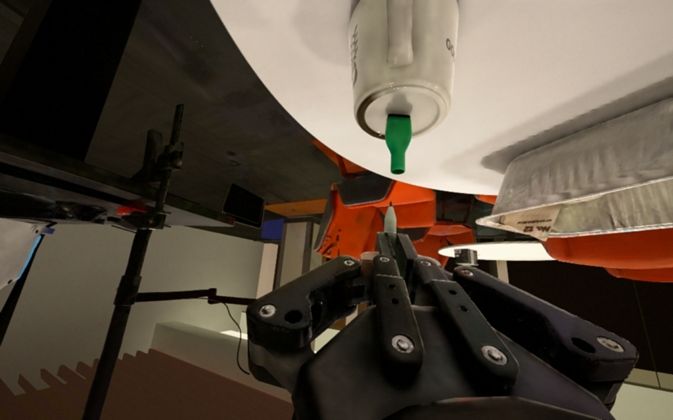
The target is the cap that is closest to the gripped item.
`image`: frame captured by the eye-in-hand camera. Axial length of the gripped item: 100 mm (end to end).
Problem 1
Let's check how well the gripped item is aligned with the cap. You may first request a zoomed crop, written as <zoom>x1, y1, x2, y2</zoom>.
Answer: <zoom>330, 140, 430, 240</zoom>
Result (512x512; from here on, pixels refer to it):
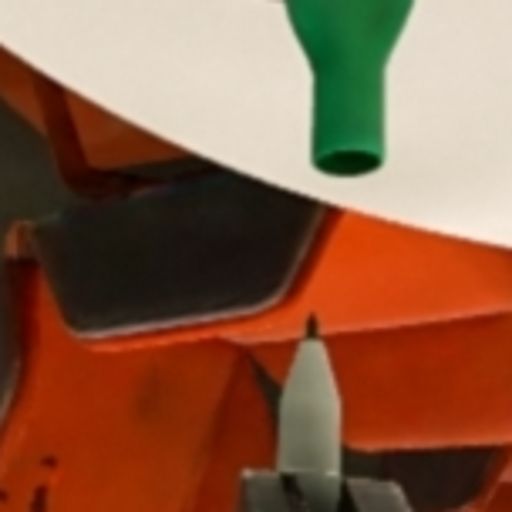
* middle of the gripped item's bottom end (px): [312, 309]
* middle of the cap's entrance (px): [348, 163]
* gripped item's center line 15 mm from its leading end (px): [309, 409]
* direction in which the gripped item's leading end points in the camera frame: [0.09, -0.96, 0.26]
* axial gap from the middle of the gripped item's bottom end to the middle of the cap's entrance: 22.0 mm
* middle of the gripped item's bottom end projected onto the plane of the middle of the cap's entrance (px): [314, 170]
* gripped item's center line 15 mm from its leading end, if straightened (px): [310, 409]
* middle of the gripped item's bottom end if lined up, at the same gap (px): [346, 304]

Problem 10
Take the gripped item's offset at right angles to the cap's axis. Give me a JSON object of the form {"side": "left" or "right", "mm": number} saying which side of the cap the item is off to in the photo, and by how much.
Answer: {"side": "left", "mm": 4.8}

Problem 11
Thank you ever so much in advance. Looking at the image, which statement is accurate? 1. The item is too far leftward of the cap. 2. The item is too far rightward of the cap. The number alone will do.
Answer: 1

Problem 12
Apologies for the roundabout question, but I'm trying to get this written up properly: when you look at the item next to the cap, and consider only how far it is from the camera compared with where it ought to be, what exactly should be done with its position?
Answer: Move it closer to the camera

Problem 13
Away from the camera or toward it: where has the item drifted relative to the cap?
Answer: Away from it
